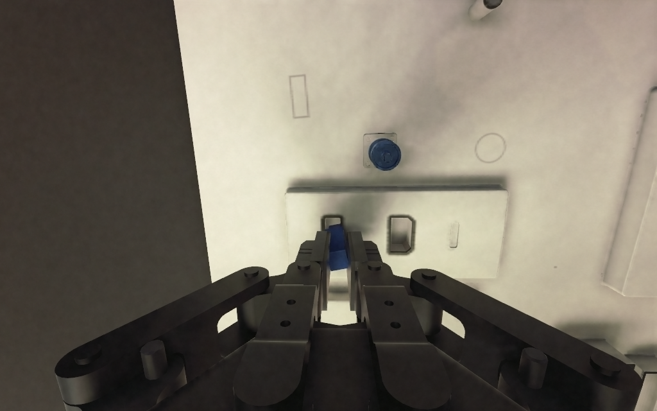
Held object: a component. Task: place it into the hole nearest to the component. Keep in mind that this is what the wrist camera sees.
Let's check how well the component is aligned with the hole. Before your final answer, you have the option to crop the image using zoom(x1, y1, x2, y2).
zoom(300, 190, 400, 290)
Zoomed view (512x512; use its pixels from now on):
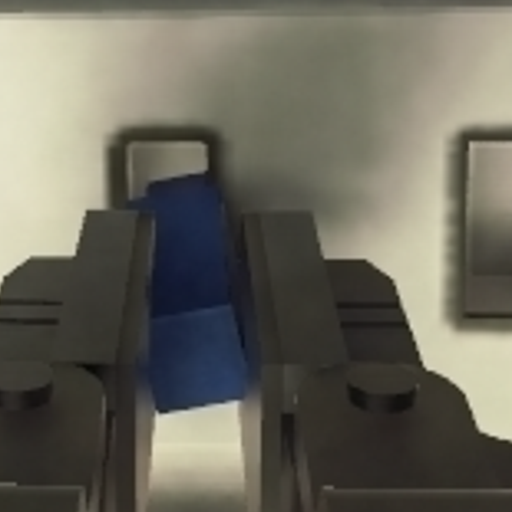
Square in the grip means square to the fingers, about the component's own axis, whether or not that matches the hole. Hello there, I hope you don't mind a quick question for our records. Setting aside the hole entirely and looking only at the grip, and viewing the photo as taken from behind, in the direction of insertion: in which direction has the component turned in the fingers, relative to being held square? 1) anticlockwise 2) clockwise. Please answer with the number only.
1
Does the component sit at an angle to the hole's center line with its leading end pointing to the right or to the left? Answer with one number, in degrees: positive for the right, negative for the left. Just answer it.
0
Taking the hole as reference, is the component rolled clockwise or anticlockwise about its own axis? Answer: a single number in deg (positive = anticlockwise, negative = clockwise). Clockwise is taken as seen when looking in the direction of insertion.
13
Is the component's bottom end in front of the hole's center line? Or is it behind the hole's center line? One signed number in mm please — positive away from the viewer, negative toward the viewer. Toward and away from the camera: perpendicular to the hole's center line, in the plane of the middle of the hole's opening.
1.9
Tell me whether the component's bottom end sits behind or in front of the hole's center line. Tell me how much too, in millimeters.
Behind, 1.9 mm
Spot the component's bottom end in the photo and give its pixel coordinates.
[195, 252]
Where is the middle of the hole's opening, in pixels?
[168, 232]
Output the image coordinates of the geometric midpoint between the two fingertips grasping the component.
[198, 331]
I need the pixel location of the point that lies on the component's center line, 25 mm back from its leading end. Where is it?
[194, 353]
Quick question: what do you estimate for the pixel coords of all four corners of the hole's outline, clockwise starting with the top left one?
[127, 144], [209, 144], [208, 317], [129, 316]
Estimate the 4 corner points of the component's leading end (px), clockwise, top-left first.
[147, 182], [206, 169], [243, 322], [185, 334]
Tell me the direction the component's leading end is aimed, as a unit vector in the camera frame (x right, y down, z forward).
[0.03, -0.26, 0.96]
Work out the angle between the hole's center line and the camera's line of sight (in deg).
21°
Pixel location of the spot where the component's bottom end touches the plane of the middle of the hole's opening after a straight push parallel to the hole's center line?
[196, 250]
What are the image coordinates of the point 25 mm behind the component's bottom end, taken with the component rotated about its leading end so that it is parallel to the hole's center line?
[193, 356]
